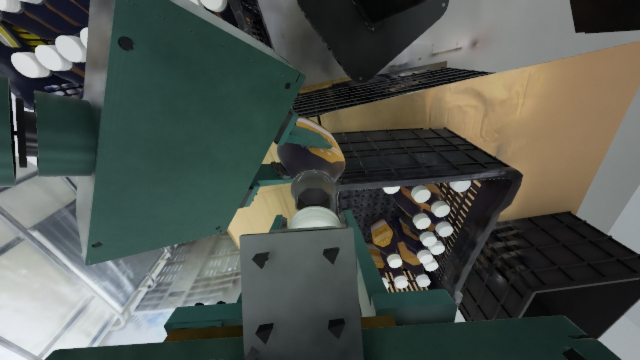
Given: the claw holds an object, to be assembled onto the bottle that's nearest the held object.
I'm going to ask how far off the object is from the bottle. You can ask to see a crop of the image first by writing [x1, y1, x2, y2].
[280, 160, 380, 260]
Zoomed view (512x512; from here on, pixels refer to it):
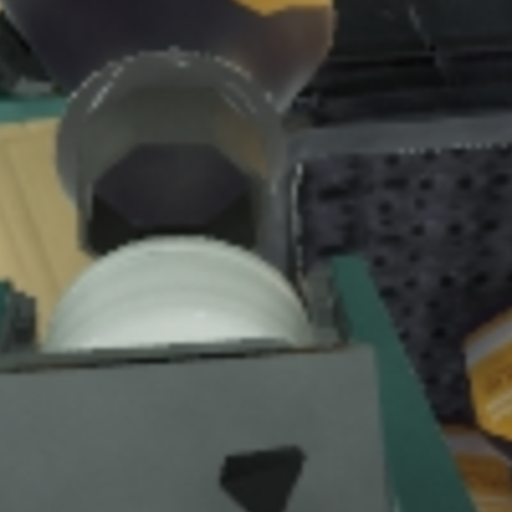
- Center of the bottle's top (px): (174, 217)
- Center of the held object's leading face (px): (178, 352)
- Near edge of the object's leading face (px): (175, 233)
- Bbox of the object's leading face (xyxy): [44, 233, 311, 462]
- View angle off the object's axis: 34 degrees
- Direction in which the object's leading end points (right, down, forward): [-0.03, -0.36, 0.93]
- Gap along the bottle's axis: 24.0 mm
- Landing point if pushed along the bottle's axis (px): (175, 245)
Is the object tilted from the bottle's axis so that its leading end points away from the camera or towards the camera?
Away
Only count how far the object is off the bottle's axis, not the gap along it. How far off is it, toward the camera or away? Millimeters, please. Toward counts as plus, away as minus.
-5.4 mm
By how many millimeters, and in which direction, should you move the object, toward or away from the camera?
5.4 mm toward the camera
